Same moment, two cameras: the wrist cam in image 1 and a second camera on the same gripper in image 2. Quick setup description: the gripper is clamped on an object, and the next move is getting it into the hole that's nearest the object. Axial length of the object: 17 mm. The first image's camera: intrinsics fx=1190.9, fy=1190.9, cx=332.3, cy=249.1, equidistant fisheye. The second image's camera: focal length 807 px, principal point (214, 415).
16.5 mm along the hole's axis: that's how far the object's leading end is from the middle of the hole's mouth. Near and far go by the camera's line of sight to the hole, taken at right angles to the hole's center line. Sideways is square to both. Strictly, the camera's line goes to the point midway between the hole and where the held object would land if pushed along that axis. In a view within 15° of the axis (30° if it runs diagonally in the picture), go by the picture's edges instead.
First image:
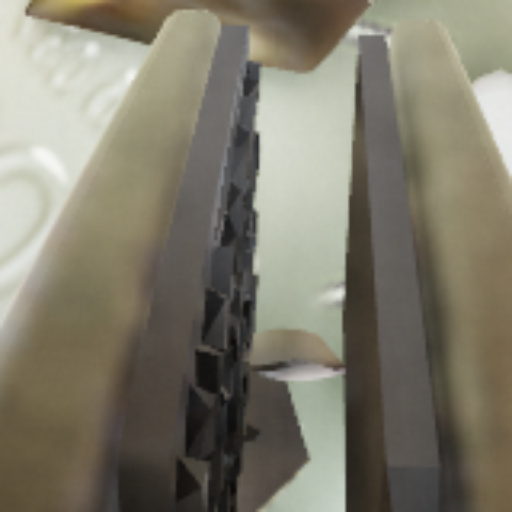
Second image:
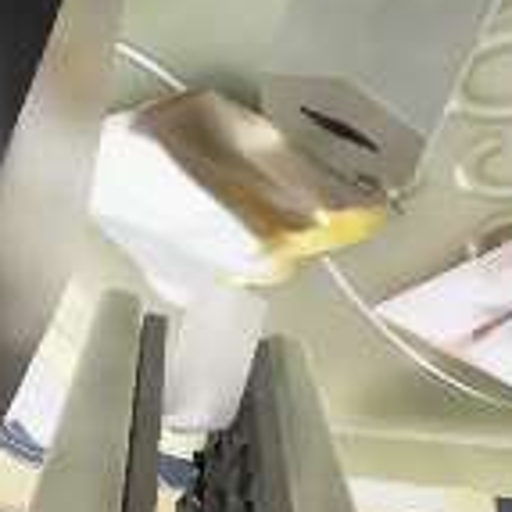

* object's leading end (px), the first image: (275, 339)
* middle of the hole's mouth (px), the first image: (219, 432)
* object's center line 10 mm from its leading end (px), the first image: (291, 357)
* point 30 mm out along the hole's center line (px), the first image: (286, 315)
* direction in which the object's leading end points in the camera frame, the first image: [-0.16, -0.07, 0.98]
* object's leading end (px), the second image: (234, 285)
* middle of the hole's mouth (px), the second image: (339, 129)
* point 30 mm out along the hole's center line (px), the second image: (197, 425)
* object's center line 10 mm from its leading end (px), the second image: (208, 370)
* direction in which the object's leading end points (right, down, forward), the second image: [0.25, -0.82, 0.51]
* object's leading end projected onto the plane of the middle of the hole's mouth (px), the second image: (309, 130)
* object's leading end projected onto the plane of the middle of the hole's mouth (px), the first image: (241, 399)
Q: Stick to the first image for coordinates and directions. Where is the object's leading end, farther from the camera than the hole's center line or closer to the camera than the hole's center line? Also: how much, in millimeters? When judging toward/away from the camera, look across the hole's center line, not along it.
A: 4.0 mm farther
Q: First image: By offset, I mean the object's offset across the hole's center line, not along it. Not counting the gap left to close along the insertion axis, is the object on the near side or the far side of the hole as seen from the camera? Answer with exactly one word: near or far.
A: far
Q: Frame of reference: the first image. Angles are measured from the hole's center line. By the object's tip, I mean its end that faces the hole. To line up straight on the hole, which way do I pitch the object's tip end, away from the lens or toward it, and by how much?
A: Toward the lens, 28°
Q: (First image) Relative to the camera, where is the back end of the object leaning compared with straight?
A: Toward the camera
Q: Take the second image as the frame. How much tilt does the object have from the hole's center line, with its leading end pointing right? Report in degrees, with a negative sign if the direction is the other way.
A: -7
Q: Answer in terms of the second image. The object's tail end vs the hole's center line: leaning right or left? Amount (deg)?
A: 7° right
